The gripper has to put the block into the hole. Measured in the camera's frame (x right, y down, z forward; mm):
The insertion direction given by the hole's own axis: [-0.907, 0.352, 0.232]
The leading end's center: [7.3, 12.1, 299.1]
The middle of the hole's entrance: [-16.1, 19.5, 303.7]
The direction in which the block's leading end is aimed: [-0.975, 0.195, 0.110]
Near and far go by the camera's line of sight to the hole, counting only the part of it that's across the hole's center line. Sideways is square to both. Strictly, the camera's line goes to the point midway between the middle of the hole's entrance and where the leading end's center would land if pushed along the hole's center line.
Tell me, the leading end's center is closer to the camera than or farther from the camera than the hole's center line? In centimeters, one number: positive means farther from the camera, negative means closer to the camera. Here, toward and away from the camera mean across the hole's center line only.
+0.13
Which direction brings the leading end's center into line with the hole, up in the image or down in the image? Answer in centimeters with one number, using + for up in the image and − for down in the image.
+0.16
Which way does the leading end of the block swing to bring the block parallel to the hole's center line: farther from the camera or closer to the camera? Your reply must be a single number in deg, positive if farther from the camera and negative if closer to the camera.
+7
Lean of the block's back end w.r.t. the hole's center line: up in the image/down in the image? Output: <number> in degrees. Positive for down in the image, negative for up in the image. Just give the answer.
+10
